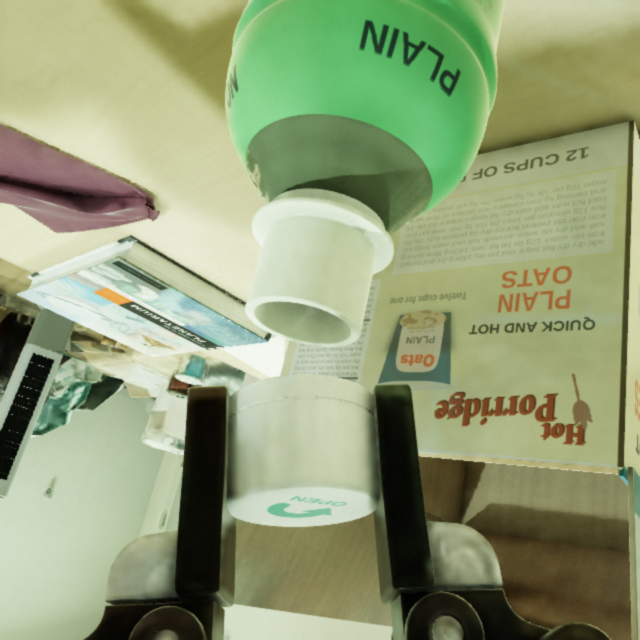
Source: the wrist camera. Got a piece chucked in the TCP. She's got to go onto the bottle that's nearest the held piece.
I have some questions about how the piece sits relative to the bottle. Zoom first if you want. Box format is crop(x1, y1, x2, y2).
crop(120, 220, 490, 590)
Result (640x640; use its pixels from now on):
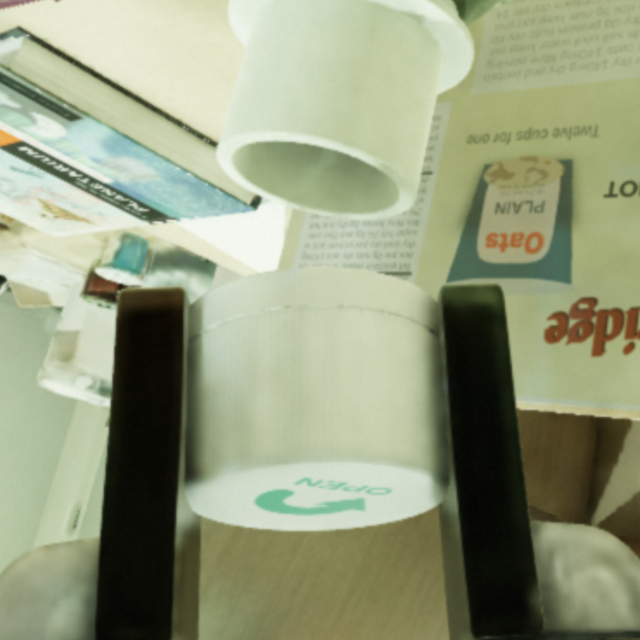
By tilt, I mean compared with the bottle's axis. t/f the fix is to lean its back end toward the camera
false
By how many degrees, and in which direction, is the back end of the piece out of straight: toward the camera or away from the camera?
11°, toward the camera
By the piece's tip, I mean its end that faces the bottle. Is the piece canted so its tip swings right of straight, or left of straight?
Left
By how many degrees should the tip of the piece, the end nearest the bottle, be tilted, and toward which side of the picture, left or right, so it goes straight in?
13° to the right
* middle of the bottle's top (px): [315, 180]
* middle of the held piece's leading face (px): [313, 323]
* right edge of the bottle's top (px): [415, 204]
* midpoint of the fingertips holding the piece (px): [313, 315]
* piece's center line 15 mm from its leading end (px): [316, 448]
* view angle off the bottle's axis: 69°
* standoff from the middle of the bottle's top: 17.2 mm
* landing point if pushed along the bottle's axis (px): [343, 192]
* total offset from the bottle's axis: 4.2 mm
